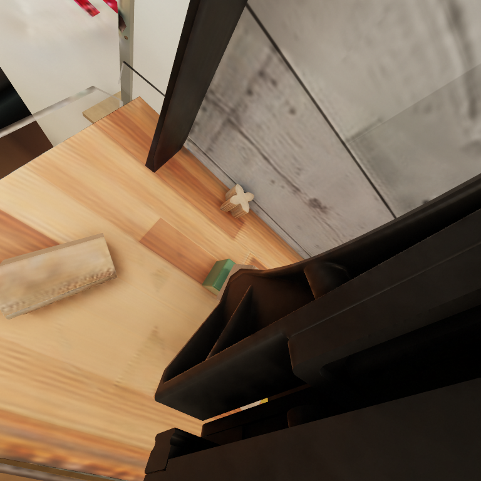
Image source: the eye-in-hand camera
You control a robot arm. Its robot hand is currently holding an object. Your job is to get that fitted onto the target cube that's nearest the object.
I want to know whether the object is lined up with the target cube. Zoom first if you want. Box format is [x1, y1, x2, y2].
[190, 220, 300, 330]
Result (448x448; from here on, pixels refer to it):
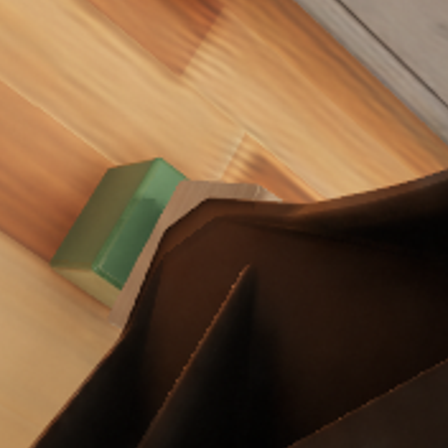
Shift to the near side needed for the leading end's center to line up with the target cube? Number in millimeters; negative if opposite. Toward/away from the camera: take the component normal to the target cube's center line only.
-5
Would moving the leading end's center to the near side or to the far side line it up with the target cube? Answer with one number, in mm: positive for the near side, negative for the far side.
-5
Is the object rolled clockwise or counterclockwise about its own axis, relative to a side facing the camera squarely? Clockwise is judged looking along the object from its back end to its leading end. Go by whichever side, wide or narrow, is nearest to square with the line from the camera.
Clockwise
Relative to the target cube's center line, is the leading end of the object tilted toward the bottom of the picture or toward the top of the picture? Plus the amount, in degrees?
Up, 6 deg
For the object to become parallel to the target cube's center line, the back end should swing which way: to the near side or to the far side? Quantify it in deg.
Far side, 3 deg
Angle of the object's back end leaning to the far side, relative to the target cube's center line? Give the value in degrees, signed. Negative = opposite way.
-3
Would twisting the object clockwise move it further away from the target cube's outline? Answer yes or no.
No
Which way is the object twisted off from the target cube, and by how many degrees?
Counterclockwise, 4°
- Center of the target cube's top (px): (175, 244)
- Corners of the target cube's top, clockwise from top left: (160, 153), (249, 222), (191, 338), (90, 269)
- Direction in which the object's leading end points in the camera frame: [-0.47, 0.08, 0.88]
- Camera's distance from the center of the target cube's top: 16.9 cm
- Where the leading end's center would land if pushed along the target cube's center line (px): (154, 277)
